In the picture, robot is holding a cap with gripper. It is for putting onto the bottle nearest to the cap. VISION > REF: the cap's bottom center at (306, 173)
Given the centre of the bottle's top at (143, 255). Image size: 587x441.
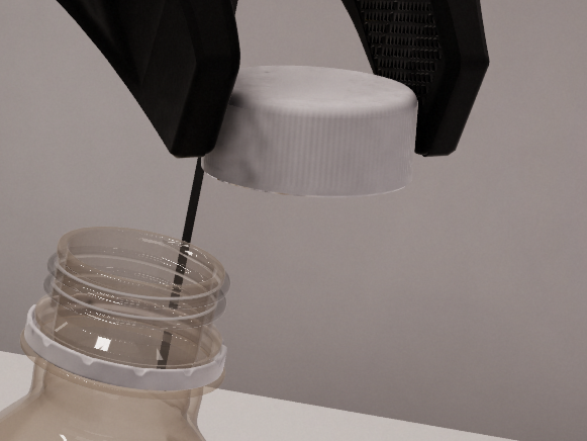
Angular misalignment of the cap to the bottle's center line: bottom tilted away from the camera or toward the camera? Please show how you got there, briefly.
If it were straight, the cap would be seen about 74° from end-on
It's seen about 77° from end-on
Its top leans 77 - 74 = 3° away from the camera, so its bottom points toward the camera
So: Toward
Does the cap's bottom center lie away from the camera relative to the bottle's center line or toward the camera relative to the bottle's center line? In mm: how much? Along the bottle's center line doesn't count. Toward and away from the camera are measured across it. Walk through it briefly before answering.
Bottom at (306, 173), bottle at (143, 255)
Gap along the axis ≈ 18.0 mm
Pushed straight on, it lands at (282, 290)
Its miss has a component of 6.7 px toward the camera
Scale that way ≈ 2.2 px/mm
Offset = 6.7 / 2.2 = 3.0 mm
So: 3.0 mm toward
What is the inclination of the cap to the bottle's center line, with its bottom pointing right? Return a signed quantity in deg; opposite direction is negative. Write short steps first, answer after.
Bottom at (306, 173)
10 mm back along its center line: (311, 104)
If it were straight, that would be at (320, 106)
The difference has a component of 9.6 px left
At about 7.07 px/mm, that's 9.6 / 7.07 = 1.4 mm
Its top leans asin(1.4 / 10) = 8° that way, so its bottom points right
So: 8
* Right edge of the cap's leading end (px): (412, 180)
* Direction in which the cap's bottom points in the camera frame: [-0.06, 0.96, 0.29]
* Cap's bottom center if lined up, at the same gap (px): (165, 138)
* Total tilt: 9 degrees
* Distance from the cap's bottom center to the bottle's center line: 20.9 mm
